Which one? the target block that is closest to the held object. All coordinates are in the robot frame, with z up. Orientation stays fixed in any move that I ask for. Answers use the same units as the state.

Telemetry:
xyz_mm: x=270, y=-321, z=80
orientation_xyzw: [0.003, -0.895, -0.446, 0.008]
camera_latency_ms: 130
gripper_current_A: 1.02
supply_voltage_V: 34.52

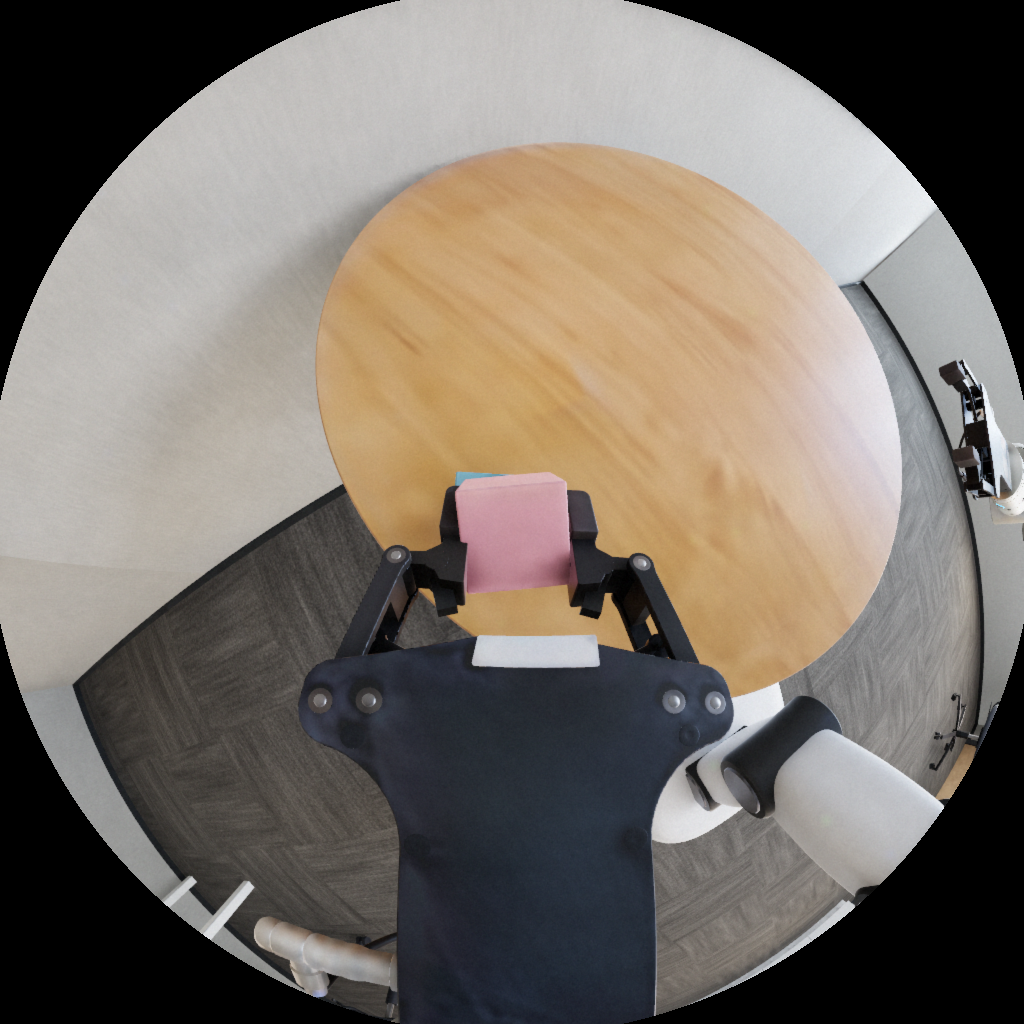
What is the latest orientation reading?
[0.003, -0.895, -0.446, 0.008]
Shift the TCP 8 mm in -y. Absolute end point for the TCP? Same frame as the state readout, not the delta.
x=270, y=-329, z=80
